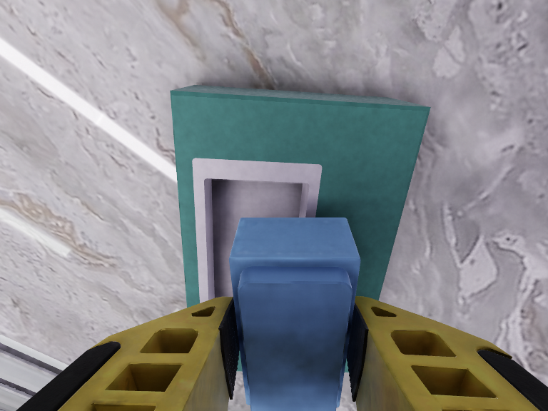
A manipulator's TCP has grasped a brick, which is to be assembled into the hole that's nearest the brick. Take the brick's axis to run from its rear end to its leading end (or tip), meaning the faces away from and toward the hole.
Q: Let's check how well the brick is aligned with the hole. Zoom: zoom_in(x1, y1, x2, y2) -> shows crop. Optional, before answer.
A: zoom_in(120, 121, 410, 411)
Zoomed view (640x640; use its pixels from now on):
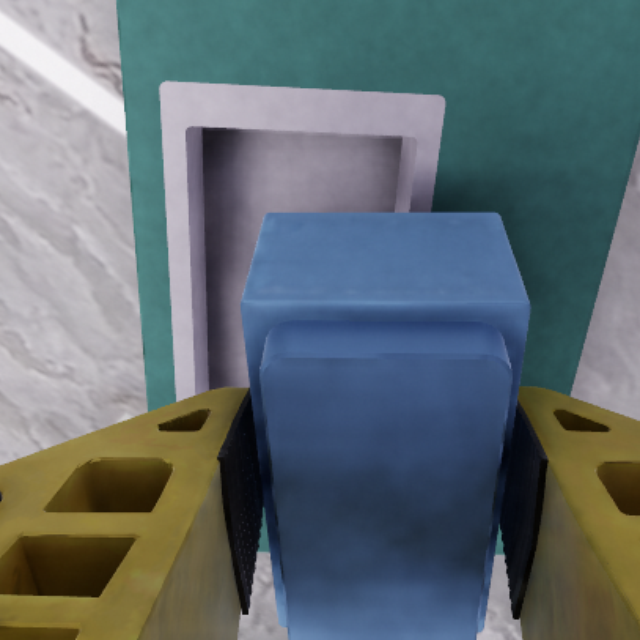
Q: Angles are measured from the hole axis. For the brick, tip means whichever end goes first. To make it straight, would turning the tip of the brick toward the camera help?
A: No
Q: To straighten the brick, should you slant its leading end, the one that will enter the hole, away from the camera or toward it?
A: away
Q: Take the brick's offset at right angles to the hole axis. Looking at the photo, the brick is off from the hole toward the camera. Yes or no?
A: No
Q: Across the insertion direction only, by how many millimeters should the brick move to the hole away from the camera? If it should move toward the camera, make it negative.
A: -5.1 mm
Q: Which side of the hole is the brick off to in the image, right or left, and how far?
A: Right, 13.3 mm
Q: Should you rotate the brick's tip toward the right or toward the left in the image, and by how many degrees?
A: Toward the left, 4°
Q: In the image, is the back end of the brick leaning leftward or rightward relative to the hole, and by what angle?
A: Leftward, 4°
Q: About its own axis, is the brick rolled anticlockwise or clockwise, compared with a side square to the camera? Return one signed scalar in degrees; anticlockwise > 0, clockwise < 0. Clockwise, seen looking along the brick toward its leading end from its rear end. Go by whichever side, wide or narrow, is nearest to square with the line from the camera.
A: -1
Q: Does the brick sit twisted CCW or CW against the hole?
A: It sits twisted 5° CCW.
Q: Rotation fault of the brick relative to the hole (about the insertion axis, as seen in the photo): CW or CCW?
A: CCW
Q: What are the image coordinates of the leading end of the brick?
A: (379, 387)
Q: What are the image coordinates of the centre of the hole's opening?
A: (295, 316)
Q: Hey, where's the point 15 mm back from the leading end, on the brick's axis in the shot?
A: (381, 469)
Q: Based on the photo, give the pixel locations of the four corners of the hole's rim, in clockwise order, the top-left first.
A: (185, 125), (418, 137), (379, 462), (197, 458)
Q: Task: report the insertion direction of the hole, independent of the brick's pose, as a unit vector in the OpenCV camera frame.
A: [-0.03, -0.42, 0.91]
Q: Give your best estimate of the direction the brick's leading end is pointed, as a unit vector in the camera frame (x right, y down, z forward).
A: [0.04, -0.48, 0.88]
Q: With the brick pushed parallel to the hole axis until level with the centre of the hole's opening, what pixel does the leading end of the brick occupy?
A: (373, 337)
